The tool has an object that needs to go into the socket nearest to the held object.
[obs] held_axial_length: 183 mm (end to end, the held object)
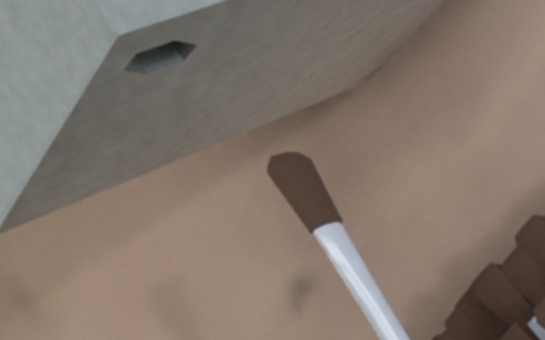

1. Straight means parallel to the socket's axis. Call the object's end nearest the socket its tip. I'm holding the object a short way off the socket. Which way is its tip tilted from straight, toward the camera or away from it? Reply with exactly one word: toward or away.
away

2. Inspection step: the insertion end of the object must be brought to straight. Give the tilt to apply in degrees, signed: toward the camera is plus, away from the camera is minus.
7°

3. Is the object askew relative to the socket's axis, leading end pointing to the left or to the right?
right

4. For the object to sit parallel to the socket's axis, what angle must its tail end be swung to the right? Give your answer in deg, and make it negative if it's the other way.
2

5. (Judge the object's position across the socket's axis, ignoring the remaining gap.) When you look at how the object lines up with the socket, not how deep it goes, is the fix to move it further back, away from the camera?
No

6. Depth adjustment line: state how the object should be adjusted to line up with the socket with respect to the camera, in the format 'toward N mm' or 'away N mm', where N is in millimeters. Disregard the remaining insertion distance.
toward 7 mm

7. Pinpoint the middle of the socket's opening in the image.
[161, 57]

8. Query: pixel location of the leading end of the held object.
[282, 155]

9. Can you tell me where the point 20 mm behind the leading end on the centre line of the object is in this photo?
[372, 301]

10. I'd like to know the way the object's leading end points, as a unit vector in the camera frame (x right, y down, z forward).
[-0.51, -0.84, 0.20]

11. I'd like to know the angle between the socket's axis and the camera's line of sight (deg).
72°

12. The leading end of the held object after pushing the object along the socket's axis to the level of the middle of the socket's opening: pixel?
[211, 46]

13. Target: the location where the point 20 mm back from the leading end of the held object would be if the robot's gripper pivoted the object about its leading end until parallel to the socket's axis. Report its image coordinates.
[378, 301]
